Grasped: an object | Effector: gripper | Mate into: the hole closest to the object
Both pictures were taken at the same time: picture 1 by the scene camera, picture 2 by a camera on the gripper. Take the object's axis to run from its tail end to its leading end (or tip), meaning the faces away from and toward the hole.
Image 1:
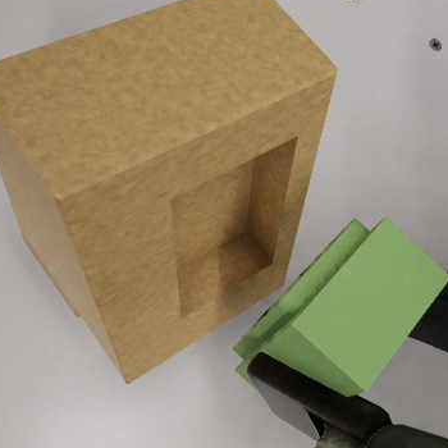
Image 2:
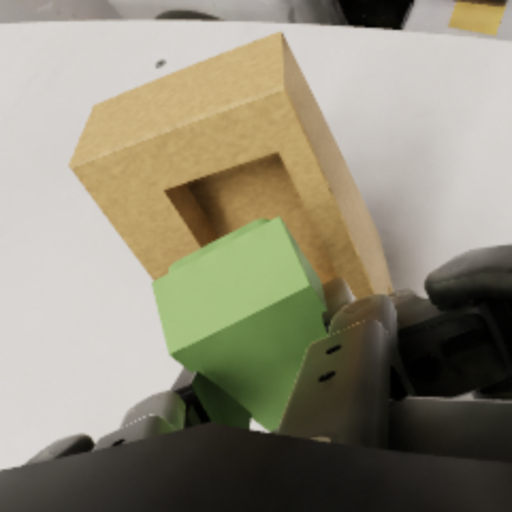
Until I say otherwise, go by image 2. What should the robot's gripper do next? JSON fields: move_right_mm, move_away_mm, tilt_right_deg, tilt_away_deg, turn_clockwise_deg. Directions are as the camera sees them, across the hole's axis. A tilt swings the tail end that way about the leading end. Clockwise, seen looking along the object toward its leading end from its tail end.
{"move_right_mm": 1.2, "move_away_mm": 5.0, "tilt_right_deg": -18, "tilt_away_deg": -6, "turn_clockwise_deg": 1}
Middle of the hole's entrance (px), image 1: x=232, y=238
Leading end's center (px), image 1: x=286, y=290
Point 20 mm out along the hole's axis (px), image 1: x=277, y=296
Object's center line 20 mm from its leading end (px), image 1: x=345, y=345
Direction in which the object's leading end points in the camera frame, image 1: [-0.73, -0.68, -0.06]
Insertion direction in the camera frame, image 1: [-0.63, -0.73, 0.25]
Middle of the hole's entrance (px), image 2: x=266, y=255
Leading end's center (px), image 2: x=262, y=299
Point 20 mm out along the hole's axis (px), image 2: x=266, y=307
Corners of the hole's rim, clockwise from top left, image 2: x=163, y=190, x=278, y=151, x=353, y=308, x=257, y=333
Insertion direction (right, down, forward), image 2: [0.04, -0.65, 0.76]
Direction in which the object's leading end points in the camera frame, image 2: [-0.27, -0.69, 0.67]
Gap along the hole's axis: 21.4 mm
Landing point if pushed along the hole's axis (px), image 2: x=262, y=242
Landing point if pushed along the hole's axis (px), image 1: x=235, y=227
